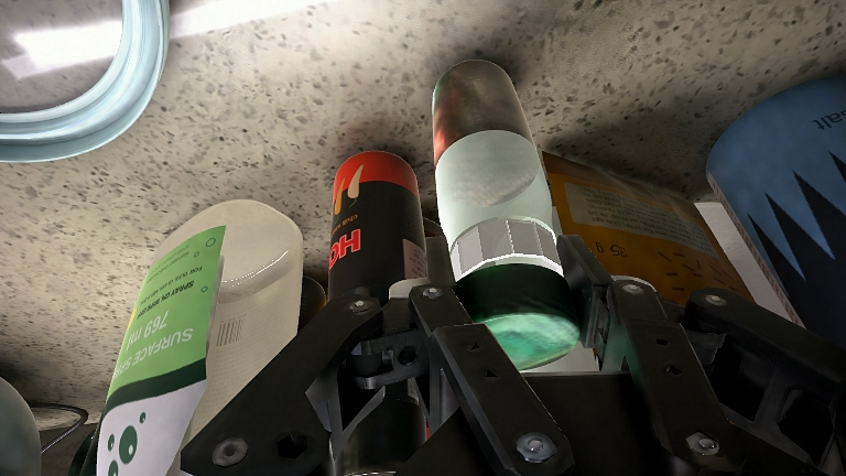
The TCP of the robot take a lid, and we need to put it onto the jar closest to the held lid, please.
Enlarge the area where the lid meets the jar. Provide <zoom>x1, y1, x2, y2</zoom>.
<zoom>410, 200, 610, 400</zoom>
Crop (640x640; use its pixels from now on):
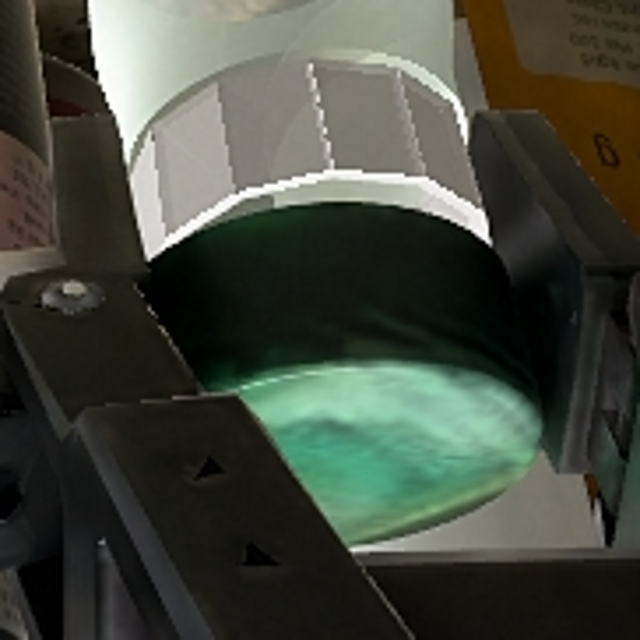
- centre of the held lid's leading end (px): (307, 315)
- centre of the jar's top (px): (317, 275)
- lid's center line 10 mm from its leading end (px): (321, 401)
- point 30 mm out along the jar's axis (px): (373, 552)
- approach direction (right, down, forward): [-0.06, -0.78, 0.63]
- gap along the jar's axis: 2.8 mm
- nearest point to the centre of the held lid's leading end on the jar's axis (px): (322, 298)
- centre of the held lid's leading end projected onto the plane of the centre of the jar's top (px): (303, 291)

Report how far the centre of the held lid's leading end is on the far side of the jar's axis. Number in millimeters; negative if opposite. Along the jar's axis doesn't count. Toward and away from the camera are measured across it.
2.6

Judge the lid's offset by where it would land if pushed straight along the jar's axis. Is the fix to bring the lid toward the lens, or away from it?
Toward the lens, 2.6 mm.
